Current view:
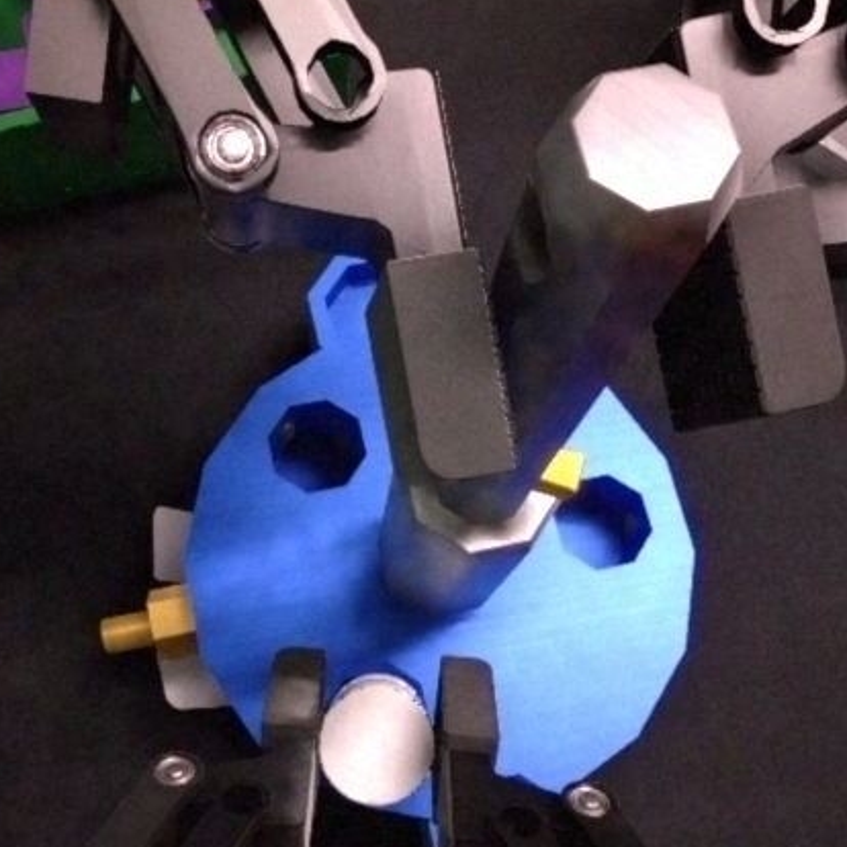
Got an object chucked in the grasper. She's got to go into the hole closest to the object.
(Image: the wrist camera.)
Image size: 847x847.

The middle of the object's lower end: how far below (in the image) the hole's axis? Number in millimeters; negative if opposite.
1.8
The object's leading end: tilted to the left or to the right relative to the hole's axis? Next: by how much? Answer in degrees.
Right, 3.0°
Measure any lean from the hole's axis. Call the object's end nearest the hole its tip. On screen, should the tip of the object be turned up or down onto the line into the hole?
down
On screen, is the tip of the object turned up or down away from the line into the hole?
up
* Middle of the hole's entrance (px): (377, 713)
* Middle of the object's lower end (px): (377, 722)
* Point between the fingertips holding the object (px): (379, 700)
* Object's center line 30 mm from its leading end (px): (376, 744)
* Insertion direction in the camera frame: [-0.03, 0.25, 0.97]
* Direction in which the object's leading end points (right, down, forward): [0.02, 0.08, 1.00]
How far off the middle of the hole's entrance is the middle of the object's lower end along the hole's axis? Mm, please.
Can't tell exactly when looking along the axis: about 0 to 6 mm. A look from the side would settle it.
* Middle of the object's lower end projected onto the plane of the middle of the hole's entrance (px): (376, 723)
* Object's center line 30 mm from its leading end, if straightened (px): (387, 711)
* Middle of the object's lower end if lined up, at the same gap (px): (377, 713)
